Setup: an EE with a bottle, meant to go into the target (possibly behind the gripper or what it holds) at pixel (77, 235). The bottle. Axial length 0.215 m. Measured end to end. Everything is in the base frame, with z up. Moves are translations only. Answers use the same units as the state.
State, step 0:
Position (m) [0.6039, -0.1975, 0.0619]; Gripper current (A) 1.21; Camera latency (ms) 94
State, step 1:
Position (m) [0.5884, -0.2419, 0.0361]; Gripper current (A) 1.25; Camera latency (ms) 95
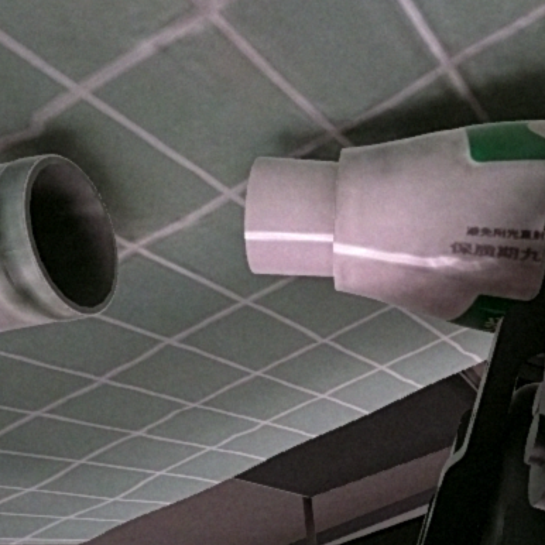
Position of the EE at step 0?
[0.6039, -0.1975, 0.0619]
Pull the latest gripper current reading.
1.25 A
